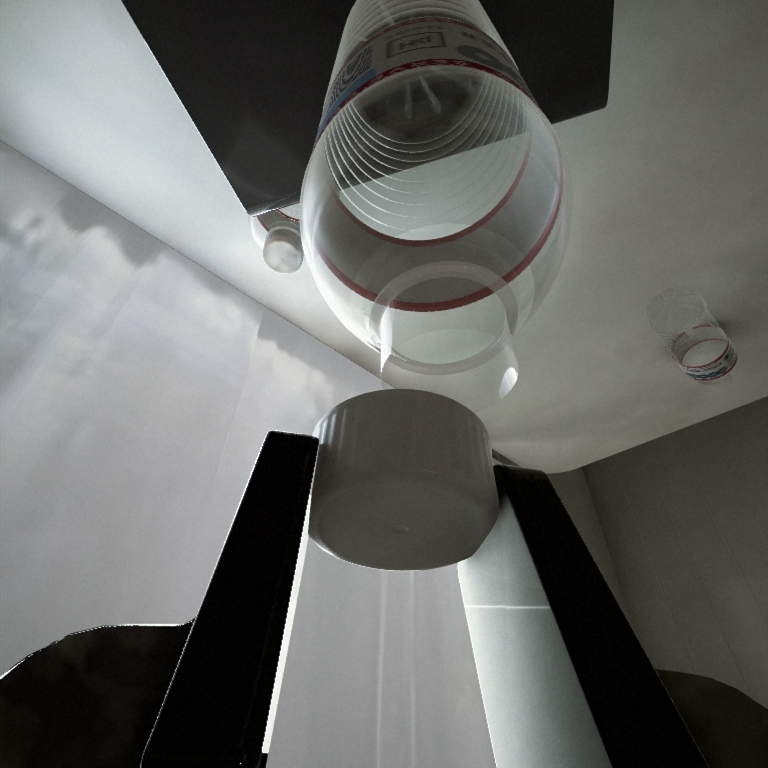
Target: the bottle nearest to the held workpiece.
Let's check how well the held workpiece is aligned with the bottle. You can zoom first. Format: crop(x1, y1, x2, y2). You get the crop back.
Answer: crop(180, 210, 600, 630)
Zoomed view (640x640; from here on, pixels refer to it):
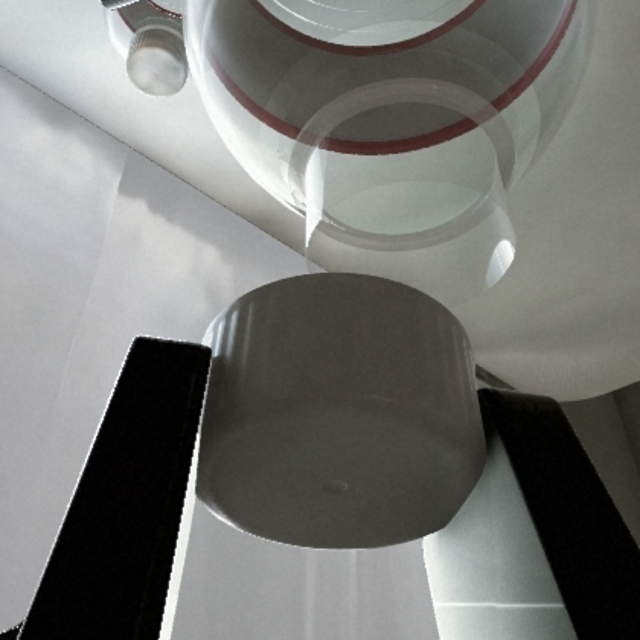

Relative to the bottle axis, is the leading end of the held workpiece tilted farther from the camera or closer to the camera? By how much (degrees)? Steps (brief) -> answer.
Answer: If it were straight, the held workpiece would be seen about 59° from end-on
It's seen about 52° from end-on
Its rear end leans 59 - 52 = 7° closer to the camera, so its leading end points farther from the camera
Answer: farther, 7 degrees

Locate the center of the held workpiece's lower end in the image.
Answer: (335, 370)

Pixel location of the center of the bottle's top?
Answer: (400, 180)

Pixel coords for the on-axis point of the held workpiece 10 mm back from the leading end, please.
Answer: (335, 458)

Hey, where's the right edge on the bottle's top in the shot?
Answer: (517, 171)

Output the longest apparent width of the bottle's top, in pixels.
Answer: 231 px

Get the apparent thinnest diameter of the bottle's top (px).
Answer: 167 px

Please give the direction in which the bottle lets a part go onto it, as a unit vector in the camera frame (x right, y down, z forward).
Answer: [0.01, -0.76, 0.64]

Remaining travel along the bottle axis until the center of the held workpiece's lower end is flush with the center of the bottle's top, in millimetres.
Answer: 27.4 mm

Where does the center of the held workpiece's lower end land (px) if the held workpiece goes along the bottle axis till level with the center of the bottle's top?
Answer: (332, 185)
